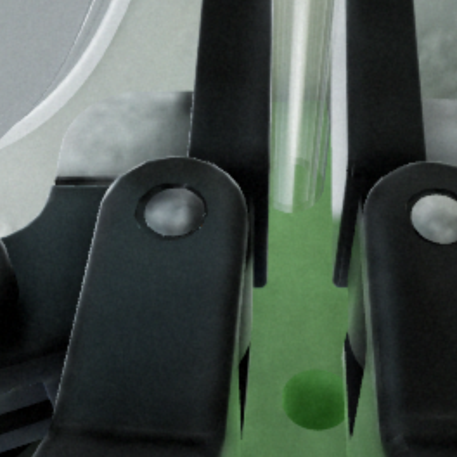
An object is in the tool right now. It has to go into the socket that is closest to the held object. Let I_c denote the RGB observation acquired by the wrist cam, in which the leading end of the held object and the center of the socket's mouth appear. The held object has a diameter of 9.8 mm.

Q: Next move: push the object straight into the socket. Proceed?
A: No. Tilt the object's tail end 15° further from the camera, pivoting on its leading end. Move the object 5.5 mm to the right and 21.9 mm nearer to the camera. Then slide it straight in.
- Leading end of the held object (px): (291, 184)
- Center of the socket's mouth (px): (316, 399)
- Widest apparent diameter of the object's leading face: 65 px
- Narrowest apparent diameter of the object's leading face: 56 px
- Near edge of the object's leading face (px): (289, 213)
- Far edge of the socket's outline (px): (317, 369)
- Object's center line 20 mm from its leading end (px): (295, 107)
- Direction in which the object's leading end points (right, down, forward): [-0.04, 0.56, 0.83]
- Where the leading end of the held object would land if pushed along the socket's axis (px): (287, 283)
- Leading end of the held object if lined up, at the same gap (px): (324, 300)
